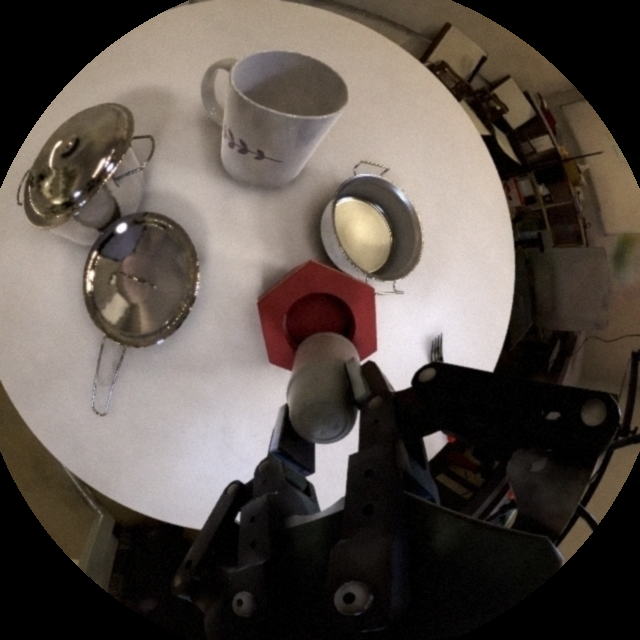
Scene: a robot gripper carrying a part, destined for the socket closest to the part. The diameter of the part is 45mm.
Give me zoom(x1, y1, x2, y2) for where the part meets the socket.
zoom(170, 280, 410, 520)
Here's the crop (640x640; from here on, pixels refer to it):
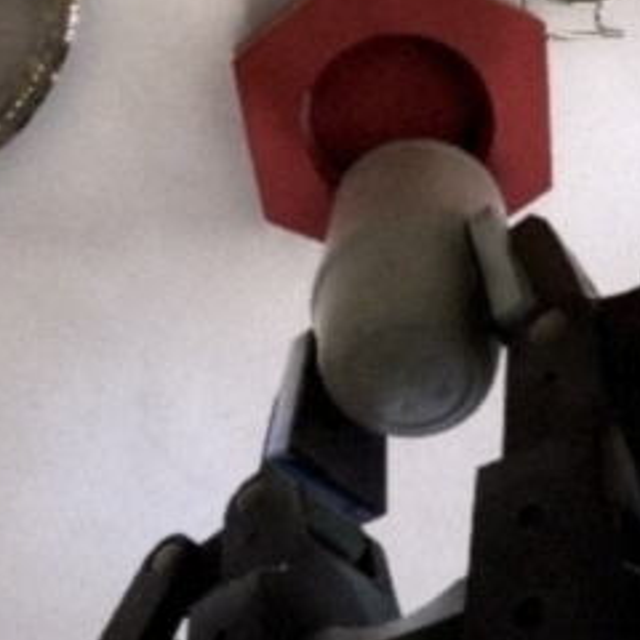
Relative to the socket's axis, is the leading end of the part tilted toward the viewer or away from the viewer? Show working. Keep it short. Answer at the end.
Leading end at [418, 222]
50 mm back along its center line: [411, 314]
If it were straight, that would be at [430, 348]
The difference has a component of 33.3 px toward the viewer
At about 4.08 px/mm, that's 33.3 / 4.08 = 8.2 mm
Its tail end leans asin(8.2 / 50) = 9° that way, so its leading end points away from the viewer
So: away
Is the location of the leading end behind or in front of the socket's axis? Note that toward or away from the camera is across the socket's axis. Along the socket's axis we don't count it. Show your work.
Leading end at [418, 222], socket at [398, 129]
Gap along the axis ≈ 5.5 mm
Pushed straight in, it lands at [417, 212]
Its miss has a component of 85.0 px away from the viewer
Scale that way ≈ 3.52 px/mm
Offset = 85.0 / 3.52 = 24.1 mm
So: behind
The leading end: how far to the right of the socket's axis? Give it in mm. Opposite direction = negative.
2.8
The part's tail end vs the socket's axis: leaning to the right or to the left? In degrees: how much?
3 degrees left
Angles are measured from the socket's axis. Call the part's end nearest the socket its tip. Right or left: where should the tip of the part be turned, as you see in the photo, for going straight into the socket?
left
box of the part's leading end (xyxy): [331, 137, 504, 300]
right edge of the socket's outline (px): [495, 120]
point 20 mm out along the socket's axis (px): [400, 160]
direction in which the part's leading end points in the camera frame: [0.05, -0.16, 0.99]
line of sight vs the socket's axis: 21 degrees
